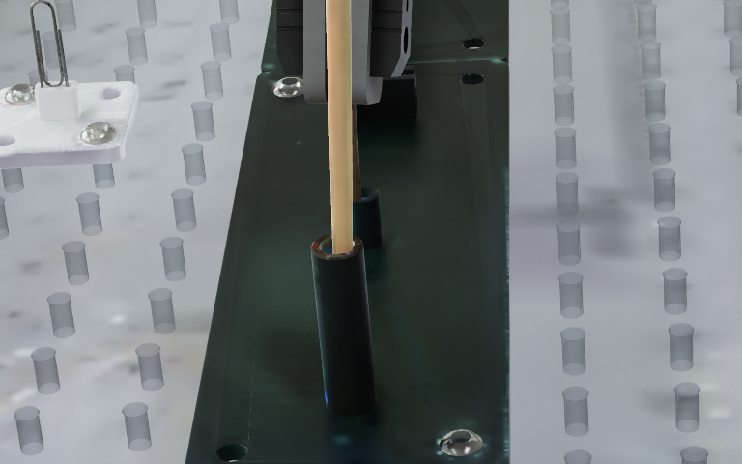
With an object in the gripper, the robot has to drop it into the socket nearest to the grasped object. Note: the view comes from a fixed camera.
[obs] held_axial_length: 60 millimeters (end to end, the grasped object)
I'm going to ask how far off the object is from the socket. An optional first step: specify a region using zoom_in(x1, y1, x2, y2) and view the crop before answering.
zoom_in(270, 100, 440, 270)
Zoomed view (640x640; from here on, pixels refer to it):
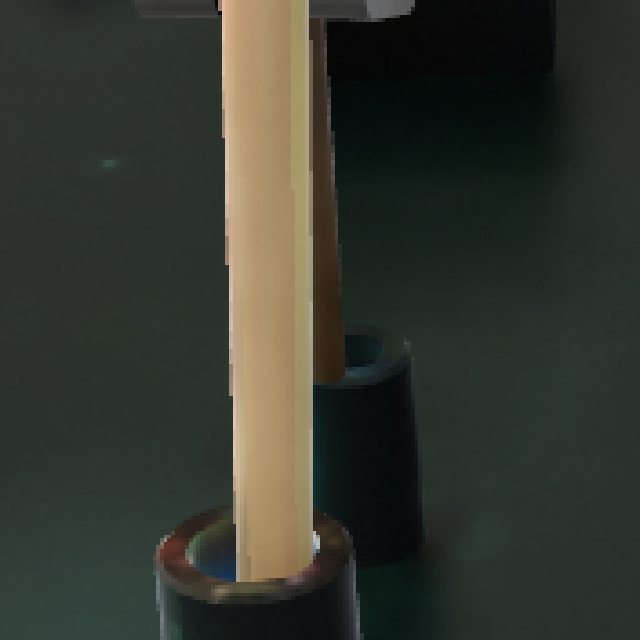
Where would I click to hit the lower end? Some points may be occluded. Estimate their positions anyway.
(327, 375)
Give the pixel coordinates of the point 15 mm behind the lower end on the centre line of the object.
(313, 168)
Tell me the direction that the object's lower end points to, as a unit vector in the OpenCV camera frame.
[0.05, 0.86, 0.50]
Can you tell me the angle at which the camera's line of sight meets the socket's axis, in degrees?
61°
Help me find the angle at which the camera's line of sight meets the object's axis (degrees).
61°
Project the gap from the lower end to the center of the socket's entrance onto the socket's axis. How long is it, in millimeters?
2.9 mm
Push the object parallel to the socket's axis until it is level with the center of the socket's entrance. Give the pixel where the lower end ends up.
(331, 414)
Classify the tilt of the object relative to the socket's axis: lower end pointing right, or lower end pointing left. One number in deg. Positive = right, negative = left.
-1
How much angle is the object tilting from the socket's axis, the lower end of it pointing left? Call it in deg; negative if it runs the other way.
1
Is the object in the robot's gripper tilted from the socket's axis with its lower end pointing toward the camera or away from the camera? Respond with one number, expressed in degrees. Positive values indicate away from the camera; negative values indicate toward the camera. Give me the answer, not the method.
0
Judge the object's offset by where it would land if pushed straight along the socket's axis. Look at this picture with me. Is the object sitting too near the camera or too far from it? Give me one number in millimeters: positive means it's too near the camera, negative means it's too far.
+8.0 mm
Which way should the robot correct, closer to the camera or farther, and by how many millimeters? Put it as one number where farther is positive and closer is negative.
+8.0 mm
